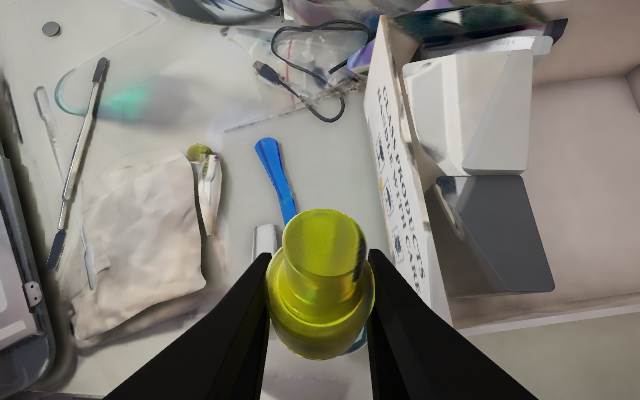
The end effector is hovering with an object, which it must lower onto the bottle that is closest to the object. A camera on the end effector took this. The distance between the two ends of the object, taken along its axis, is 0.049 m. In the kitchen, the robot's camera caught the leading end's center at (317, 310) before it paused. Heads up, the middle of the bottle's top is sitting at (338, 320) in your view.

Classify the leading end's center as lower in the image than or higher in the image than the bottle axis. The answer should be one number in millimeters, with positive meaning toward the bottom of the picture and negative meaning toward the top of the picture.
-4
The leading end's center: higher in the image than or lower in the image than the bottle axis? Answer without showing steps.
Higher
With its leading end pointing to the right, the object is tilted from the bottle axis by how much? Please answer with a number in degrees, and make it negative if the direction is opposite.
-1.5
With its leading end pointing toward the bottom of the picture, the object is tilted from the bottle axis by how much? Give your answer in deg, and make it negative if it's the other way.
15.1
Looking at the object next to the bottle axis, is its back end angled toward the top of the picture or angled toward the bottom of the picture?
Up
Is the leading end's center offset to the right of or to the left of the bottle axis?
Left
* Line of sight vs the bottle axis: 3.6°
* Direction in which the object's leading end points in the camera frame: [-0.04, 0.52, 0.86]
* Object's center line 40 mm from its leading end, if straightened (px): (318, 309)
